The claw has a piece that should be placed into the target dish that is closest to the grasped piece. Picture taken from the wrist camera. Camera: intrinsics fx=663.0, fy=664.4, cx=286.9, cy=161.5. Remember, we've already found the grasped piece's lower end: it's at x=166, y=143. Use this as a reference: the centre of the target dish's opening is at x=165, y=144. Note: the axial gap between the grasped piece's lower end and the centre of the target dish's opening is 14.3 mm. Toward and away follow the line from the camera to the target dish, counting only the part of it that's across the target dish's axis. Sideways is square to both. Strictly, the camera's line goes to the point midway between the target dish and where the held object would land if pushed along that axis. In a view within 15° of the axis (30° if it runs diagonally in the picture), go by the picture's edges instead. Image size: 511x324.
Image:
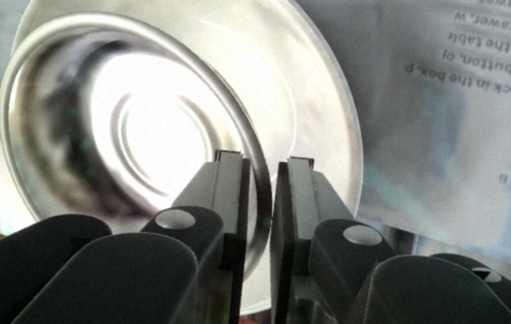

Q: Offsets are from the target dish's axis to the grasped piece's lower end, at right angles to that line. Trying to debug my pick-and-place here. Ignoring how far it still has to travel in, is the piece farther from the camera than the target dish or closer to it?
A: Closer
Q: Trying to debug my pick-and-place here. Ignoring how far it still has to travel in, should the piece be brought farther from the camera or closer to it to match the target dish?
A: Farther
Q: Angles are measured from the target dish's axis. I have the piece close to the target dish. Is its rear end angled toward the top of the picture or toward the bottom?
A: Bottom
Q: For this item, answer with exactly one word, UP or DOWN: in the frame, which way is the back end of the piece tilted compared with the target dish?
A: DOWN
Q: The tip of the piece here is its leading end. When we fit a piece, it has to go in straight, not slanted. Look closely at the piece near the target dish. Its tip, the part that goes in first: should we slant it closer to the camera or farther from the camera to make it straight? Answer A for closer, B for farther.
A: B
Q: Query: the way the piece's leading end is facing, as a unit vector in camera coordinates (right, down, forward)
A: [0.40, -0.41, 0.82]
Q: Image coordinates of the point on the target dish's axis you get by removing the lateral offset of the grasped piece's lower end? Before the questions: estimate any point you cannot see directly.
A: x=130, y=164
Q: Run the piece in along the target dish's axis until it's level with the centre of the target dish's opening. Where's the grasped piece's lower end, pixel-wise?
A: x=199, y=124
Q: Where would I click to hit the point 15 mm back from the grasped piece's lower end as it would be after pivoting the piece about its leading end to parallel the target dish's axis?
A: x=124, y=166
